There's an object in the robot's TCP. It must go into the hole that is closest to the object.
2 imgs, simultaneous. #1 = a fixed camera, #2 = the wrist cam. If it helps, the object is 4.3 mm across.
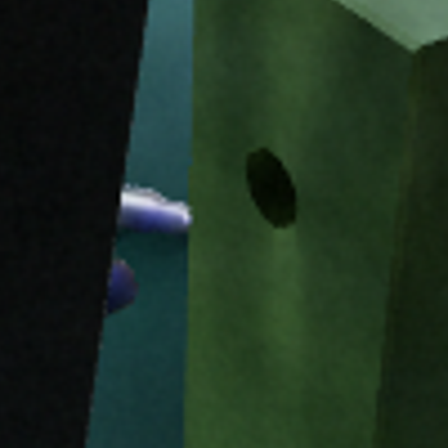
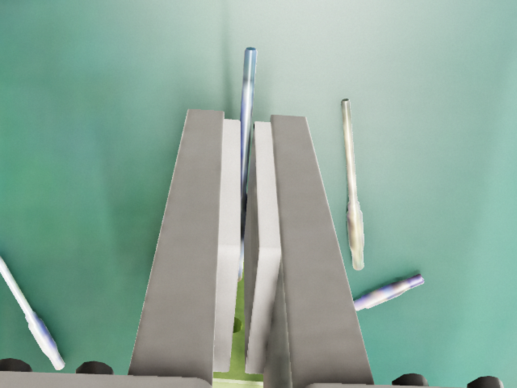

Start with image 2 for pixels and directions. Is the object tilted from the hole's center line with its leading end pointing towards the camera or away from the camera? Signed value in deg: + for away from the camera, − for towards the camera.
+3

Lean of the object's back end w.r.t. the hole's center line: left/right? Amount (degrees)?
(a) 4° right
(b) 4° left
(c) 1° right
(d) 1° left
b

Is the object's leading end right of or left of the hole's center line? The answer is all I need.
left

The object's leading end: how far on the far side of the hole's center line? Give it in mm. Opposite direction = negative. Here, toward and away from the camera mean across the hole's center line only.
+1.8

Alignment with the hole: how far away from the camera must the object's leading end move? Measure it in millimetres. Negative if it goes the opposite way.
-1.8
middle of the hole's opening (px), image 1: (271, 188)
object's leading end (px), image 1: (125, 279)
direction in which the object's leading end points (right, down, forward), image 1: [0.77, -0.28, 0.57]
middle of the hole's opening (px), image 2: (230, 324)
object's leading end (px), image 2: (234, 278)
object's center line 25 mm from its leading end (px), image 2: (241, 179)
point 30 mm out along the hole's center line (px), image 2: (249, 210)
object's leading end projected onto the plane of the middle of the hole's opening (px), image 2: (228, 318)
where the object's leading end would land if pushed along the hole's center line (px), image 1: (275, 217)

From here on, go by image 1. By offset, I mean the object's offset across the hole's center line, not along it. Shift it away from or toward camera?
Toward
